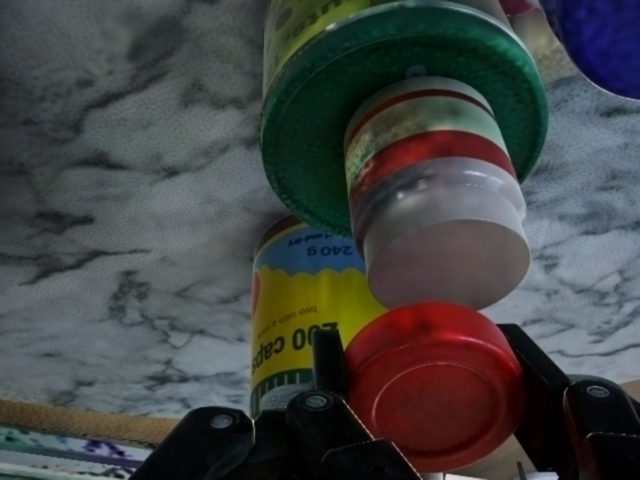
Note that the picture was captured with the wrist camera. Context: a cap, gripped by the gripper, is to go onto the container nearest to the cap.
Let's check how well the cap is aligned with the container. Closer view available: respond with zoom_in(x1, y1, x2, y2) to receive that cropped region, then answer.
zoom_in(290, 150, 620, 480)
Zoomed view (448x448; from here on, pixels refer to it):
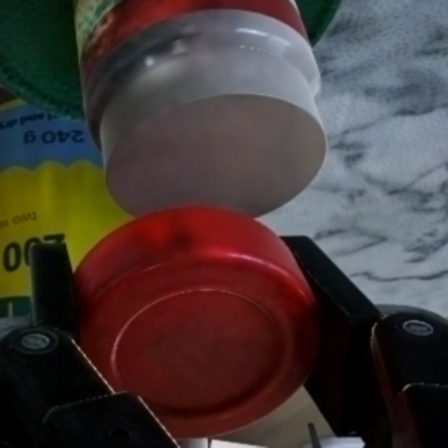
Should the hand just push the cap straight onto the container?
No. Swing the cap's tail end 4 deg to the left and 20 deg away from the viewer, pivoting on its leading end. Move the cap 10.7 mm to the right and 17.8 mm toward the viewer. Then guide it straight on.
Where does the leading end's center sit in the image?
(182,303)
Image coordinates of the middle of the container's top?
(215,169)
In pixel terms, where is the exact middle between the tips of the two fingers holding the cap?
(165,280)
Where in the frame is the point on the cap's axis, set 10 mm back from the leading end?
(192,341)
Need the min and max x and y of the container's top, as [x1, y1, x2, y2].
[105, 94, 327, 229]
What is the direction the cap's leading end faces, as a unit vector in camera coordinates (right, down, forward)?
[-0.04, -0.49, 0.87]
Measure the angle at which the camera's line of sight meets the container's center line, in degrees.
54 deg
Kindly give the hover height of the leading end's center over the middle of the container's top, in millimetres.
15.7 mm
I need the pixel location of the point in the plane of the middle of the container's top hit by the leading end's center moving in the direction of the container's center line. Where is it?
(169,231)
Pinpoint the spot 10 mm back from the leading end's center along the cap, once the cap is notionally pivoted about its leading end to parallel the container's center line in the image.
(191,353)
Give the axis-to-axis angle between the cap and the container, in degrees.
20 deg
